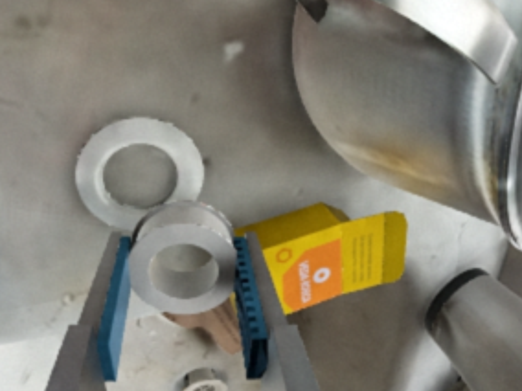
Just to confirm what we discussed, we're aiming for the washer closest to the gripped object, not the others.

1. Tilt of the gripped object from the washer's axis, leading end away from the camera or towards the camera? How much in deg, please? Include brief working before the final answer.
If it were straight, the gripped object would be seen about 36° from end-on
It's seen about 33° from end-on
Its back end leans 36 - 33 = 3° towards the camera, so its leading end points away from the camera
So: Away, 3°

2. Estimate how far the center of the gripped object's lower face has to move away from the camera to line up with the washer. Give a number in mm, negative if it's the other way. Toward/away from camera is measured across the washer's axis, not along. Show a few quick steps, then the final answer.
Leading end at (183, 246), washer at (139, 177)
Gap along the axis ≈ 33.1 mm
Pushed straight on, it lands at (170, 201)
Its miss has a component of 30.3 px away from the camera
Scale that way ≈ 2.18 px/mm
Offset = 30.3 / 2.18 = 13.9 mm
So: -13.9

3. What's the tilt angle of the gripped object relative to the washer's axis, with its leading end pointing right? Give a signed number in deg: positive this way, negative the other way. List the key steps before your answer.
Leading end at (183, 246)
10 mm back along its center line: (183, 262)
If it were straight, that would be at (188, 263)
The difference has a component of 5.0 px left
At about 3.04 px/mm, that's 5.0 / 3.04 = 1.6 mm
Its back end leans asin(1.6 / 10) = 9° that way, so its leading end points right
So: 9

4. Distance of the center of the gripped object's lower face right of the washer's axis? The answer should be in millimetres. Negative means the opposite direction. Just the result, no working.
10.2
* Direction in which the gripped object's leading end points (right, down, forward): [-0.03, -0.38, 0.92]
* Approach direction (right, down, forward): [-0.20, -0.40, 0.90]
